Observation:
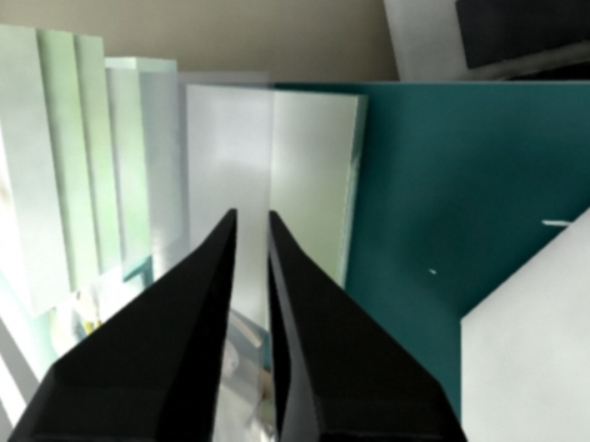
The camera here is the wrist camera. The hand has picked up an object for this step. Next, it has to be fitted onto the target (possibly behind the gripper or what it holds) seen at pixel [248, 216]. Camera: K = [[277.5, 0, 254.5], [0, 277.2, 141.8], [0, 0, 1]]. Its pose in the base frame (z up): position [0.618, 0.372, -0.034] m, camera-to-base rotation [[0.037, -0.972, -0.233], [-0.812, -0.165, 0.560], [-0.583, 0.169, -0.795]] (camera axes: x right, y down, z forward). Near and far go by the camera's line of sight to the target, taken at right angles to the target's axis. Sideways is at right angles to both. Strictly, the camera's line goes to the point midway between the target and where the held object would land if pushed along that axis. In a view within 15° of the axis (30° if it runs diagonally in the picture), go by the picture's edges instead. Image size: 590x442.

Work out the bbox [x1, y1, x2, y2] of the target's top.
[183, 83, 361, 374]
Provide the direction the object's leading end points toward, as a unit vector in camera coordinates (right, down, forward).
[0.83, -0.11, 0.55]
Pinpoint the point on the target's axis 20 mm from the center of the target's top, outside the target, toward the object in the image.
(235, 225)
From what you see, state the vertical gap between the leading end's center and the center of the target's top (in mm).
82.6 mm
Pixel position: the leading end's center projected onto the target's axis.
(177, 262)
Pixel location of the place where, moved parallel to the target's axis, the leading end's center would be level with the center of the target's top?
(258, 208)
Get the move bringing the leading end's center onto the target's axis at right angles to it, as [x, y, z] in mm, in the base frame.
[-11.1, 9.8, 0.0]
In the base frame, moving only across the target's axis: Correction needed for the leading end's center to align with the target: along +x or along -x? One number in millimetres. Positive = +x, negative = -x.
-11.1
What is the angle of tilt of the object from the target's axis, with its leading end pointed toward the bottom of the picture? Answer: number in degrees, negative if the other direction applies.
13
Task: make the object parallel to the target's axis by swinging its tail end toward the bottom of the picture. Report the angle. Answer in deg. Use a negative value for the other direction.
13
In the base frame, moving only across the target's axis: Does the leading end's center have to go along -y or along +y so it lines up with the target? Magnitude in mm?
+y, 9.8 mm
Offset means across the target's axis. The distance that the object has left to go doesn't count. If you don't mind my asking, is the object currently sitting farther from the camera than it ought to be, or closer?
closer
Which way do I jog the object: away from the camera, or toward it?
away
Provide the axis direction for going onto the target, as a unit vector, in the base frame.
[0.00, 0.00, -1.00]
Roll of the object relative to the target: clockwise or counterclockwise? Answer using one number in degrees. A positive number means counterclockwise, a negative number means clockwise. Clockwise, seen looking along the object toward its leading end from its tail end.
1
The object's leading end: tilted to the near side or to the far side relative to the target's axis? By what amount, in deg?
near side, 15°
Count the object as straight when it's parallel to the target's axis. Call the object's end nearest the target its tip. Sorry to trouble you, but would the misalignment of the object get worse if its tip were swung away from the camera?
No
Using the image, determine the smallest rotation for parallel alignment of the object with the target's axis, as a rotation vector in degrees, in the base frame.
[20, 0, 0]
